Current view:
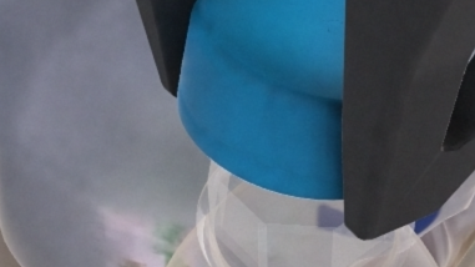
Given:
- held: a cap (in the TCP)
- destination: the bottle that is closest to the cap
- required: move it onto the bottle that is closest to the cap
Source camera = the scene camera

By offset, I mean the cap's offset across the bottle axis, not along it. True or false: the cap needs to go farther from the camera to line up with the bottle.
False

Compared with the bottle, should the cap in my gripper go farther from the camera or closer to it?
It should go closer to the camera.

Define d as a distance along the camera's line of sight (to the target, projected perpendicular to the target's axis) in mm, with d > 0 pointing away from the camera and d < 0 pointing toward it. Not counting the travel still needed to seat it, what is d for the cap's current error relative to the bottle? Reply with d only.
1.7

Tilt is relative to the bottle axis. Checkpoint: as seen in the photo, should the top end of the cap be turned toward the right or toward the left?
left

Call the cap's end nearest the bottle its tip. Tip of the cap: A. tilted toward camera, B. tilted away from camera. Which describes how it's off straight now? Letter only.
A

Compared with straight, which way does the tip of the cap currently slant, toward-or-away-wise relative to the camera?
Toward the camera

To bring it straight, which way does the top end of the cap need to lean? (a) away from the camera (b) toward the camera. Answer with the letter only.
b

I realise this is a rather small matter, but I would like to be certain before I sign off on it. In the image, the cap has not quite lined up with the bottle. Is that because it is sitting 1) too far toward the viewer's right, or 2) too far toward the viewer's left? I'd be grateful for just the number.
2

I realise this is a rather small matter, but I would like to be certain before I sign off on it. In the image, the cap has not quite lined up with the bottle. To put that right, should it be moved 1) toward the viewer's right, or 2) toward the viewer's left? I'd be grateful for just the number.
1

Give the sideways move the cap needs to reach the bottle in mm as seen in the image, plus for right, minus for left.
+0.7 mm
